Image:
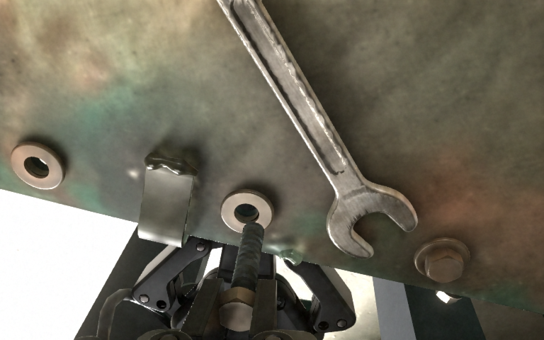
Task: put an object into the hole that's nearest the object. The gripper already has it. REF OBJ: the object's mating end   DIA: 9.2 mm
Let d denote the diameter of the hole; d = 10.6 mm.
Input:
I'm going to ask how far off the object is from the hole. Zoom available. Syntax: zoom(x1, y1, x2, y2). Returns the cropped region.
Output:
zoom(190, 170, 320, 300)
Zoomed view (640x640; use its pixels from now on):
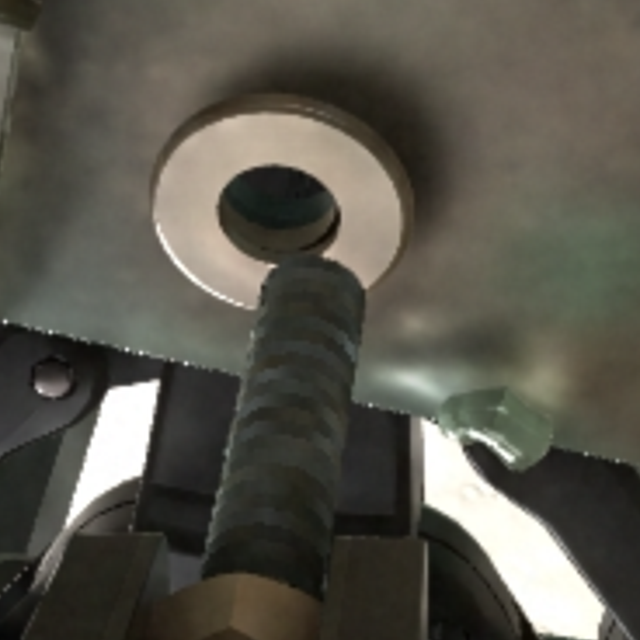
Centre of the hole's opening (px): [279, 215]
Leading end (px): [314, 291]
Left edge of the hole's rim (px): [217, 202]
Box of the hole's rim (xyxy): [217, 164, 340, 265]
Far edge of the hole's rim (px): [269, 263]

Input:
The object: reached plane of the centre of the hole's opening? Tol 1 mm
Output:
No
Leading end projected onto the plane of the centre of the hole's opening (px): [327, 228]
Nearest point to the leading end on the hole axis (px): [264, 278]
